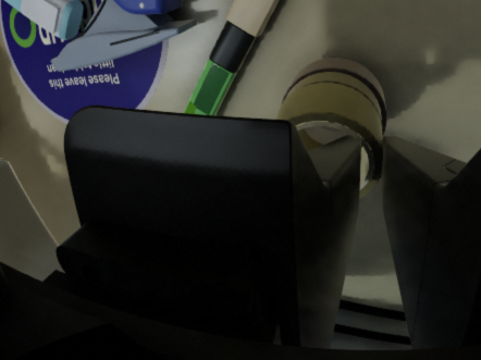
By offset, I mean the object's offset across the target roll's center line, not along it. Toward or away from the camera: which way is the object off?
Toward the camera

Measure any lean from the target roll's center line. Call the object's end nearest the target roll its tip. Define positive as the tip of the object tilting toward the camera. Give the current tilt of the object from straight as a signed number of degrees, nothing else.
7
